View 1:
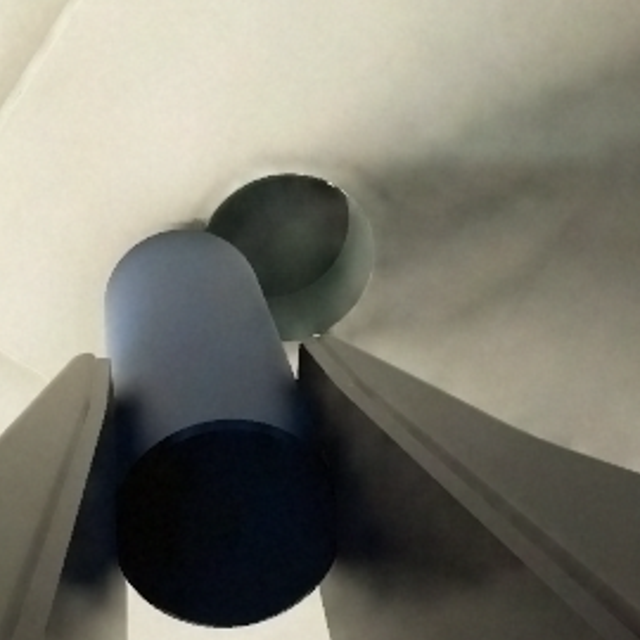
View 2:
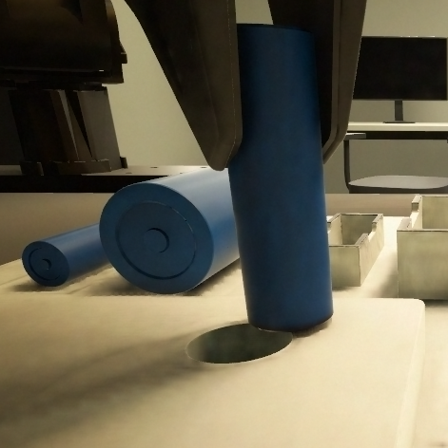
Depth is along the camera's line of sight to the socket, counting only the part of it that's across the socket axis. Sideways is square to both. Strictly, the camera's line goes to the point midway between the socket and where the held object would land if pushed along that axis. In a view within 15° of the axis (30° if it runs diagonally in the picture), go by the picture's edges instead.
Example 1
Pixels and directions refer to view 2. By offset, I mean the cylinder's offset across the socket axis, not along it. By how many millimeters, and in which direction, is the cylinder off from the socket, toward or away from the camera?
6.3 mm away from the camera
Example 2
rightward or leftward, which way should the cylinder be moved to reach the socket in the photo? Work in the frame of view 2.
leftward
